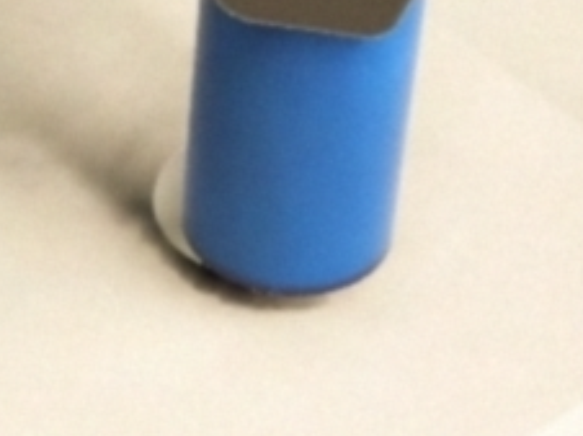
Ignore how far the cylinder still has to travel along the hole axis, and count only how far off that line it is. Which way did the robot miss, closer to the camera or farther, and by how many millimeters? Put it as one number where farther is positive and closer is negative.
-5.8 mm
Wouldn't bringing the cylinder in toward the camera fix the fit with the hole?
No
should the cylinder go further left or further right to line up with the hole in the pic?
further left
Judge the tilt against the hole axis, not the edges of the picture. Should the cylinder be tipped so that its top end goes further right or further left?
left
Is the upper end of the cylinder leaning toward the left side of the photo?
No
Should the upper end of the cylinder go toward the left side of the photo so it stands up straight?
Yes
